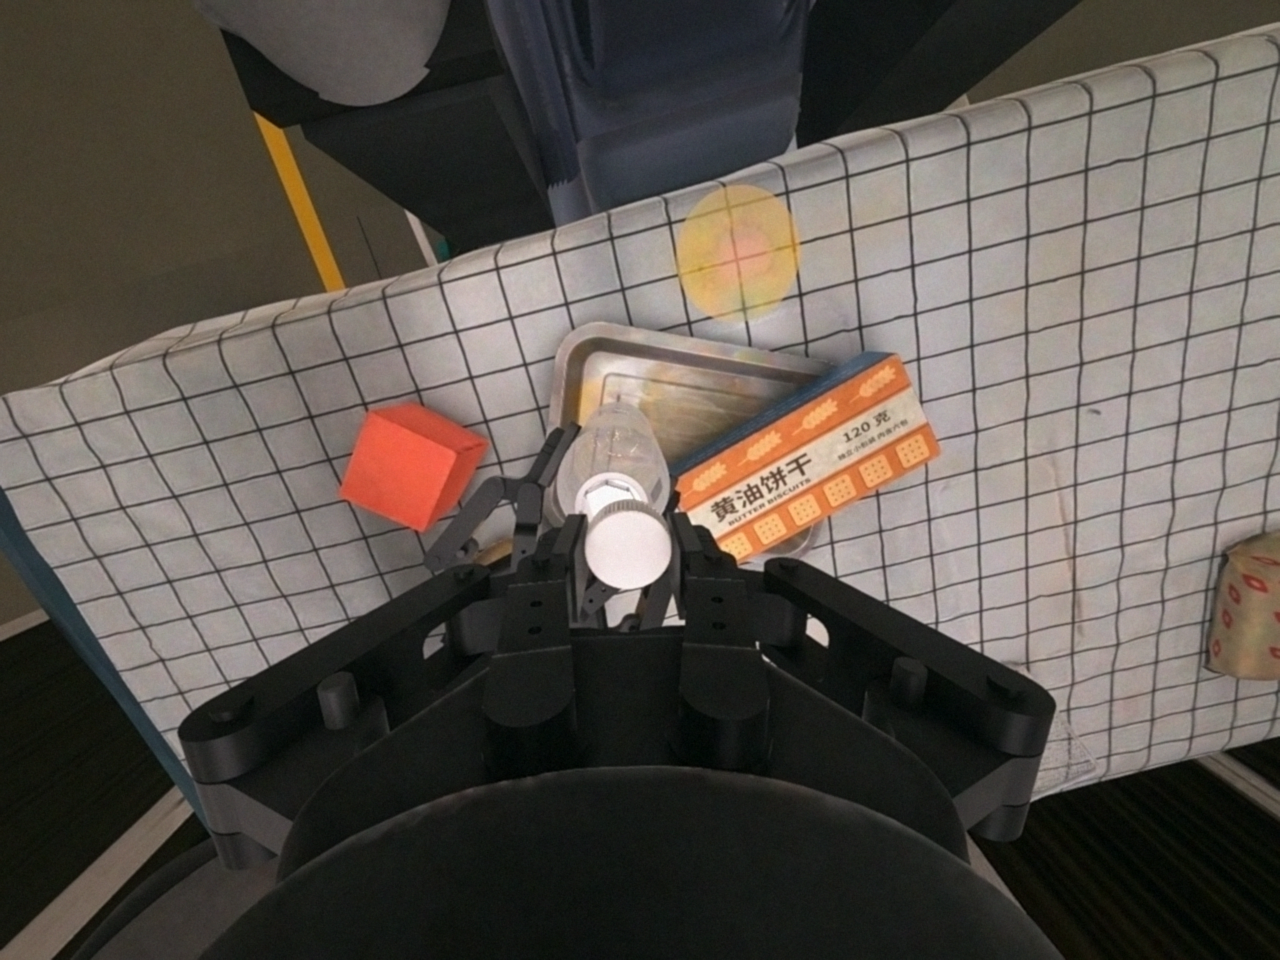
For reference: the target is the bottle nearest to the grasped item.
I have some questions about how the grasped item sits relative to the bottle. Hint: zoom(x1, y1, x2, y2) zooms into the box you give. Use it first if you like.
zoom(560, 430, 730, 600)
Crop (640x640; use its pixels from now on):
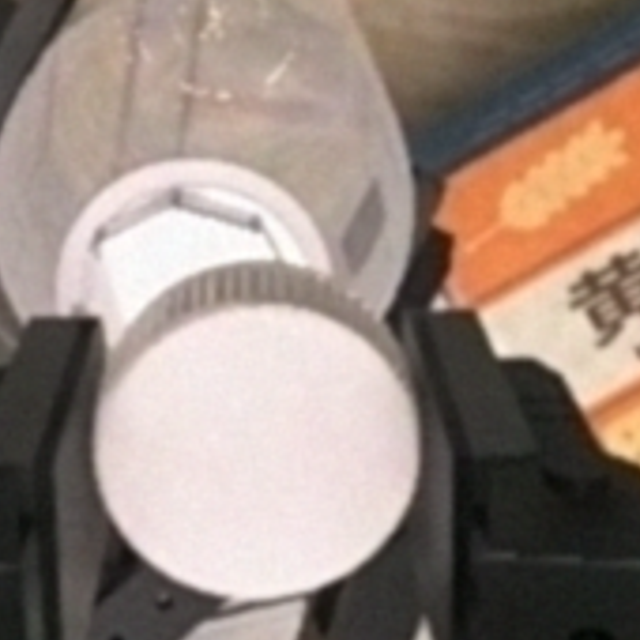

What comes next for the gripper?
Shift the grasped item 7.5 mm left and 2.8 mm towards the camera. Then slide it straight on.

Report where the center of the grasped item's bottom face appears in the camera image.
(256, 403)

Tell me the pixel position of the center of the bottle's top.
(183, 324)

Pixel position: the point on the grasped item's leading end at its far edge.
(251, 542)

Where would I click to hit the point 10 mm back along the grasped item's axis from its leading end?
(257, 446)

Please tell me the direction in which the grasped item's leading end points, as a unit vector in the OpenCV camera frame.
[-0.03, -0.26, 0.96]

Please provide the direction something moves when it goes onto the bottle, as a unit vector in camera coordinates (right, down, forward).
[-0.04, -0.26, 0.97]

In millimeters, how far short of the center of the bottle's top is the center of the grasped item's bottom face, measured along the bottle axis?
13.6 mm

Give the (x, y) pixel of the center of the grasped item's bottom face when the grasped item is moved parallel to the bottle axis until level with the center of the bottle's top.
(255, 352)

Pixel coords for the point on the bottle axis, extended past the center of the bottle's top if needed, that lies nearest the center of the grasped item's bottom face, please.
(178, 373)

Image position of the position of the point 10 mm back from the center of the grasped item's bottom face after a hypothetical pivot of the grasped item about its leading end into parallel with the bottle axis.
(257, 446)
